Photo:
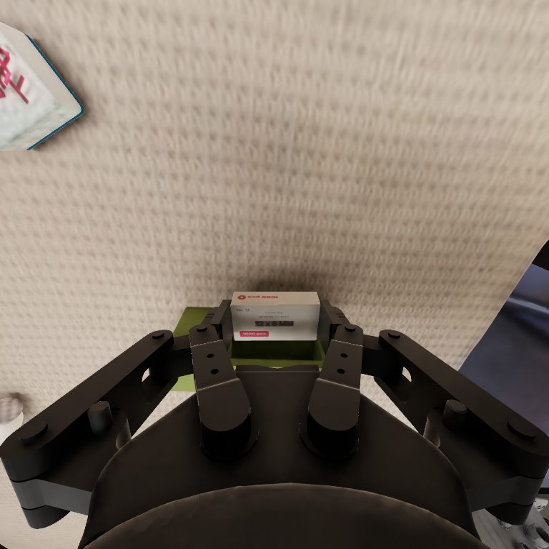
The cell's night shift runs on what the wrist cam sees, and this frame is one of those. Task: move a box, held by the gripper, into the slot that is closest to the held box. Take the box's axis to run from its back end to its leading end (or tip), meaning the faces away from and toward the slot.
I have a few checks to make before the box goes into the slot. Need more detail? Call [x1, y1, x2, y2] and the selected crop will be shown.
[200, 260, 350, 410]
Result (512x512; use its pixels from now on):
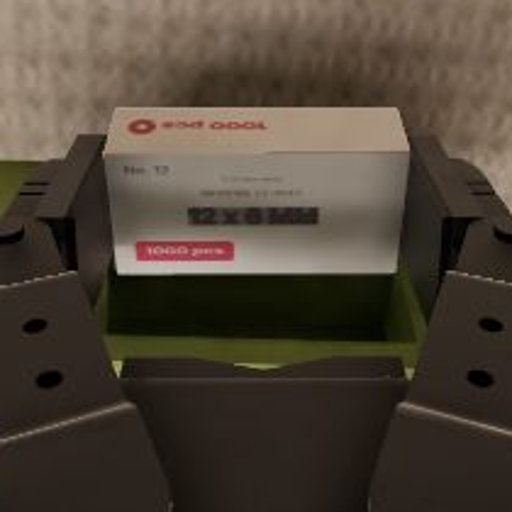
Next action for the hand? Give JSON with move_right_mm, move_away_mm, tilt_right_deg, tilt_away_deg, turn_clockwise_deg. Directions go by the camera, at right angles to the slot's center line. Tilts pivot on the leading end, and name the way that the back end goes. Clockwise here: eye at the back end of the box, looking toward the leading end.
{"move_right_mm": 0.8, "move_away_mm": -10.2, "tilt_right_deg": 4, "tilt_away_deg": 1, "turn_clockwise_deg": -1}
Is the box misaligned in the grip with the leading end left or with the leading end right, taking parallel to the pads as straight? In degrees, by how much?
0°
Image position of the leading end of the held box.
(256, 248)
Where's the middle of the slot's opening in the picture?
(255, 297)
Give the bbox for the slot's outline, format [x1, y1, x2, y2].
[91, 255, 417, 343]
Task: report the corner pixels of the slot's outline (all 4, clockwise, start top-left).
(106, 255), (397, 265), (417, 343), (91, 334)
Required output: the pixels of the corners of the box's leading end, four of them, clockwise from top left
(126, 223), (384, 223), (396, 274), (116, 275)
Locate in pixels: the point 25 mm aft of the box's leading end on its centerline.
(256, 149)
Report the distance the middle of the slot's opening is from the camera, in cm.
16.0 cm
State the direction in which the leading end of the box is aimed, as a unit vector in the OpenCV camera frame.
[0.00, 0.87, 0.49]
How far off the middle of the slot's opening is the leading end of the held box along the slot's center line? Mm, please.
3.2 mm
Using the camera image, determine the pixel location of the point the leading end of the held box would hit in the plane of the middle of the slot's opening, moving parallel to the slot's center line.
(254, 259)
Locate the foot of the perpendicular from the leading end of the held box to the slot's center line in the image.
(256, 285)
